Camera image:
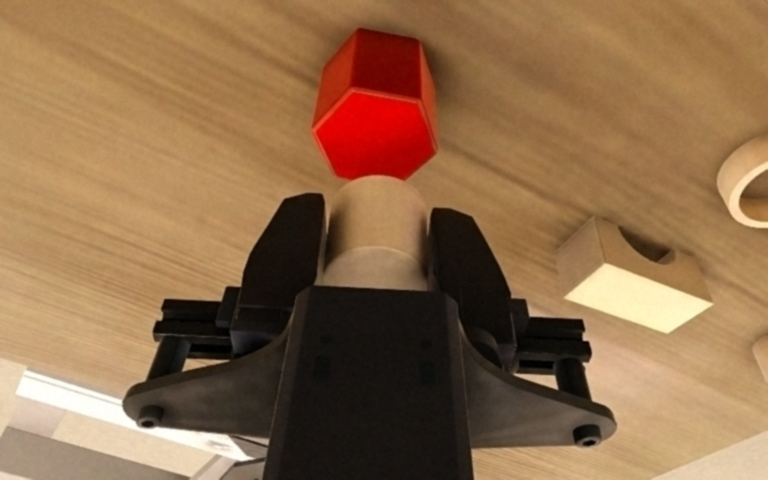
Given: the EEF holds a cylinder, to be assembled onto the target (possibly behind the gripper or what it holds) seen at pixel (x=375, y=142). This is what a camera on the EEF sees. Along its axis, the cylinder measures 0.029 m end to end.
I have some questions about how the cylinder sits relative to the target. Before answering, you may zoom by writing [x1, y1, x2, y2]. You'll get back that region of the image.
[240, 10, 540, 310]
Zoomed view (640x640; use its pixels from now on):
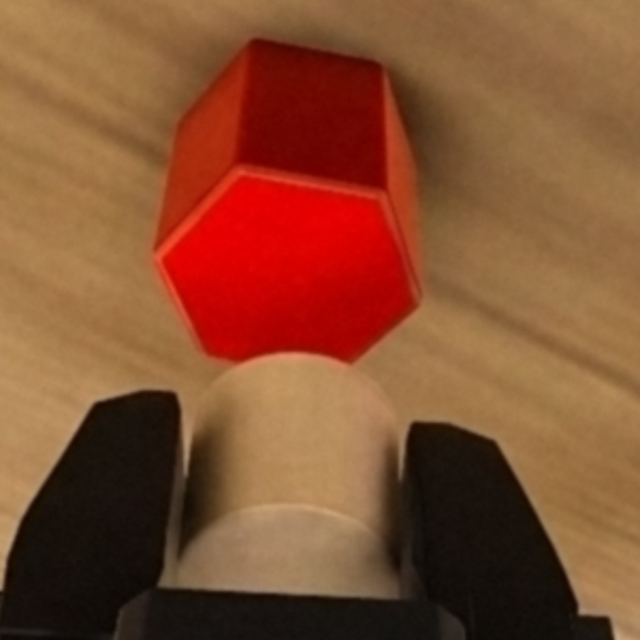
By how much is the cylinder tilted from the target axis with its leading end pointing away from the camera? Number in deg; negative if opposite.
1
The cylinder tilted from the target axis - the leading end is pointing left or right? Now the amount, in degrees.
0°
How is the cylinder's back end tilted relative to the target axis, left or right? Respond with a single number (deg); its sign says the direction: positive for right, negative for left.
0
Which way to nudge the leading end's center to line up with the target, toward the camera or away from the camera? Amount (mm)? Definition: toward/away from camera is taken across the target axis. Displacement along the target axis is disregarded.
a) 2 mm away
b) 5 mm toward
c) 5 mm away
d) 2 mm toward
b
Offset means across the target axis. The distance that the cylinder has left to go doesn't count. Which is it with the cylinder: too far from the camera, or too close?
Too far from the camera, 5 mm.
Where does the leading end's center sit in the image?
(296, 428)
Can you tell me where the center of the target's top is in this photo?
(289, 282)
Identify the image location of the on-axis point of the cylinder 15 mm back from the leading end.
(292, 505)
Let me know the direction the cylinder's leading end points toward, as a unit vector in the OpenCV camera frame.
[0.03, -0.71, 0.70]
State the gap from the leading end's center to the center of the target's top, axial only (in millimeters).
27
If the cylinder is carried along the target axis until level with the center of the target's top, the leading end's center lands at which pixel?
(303, 309)
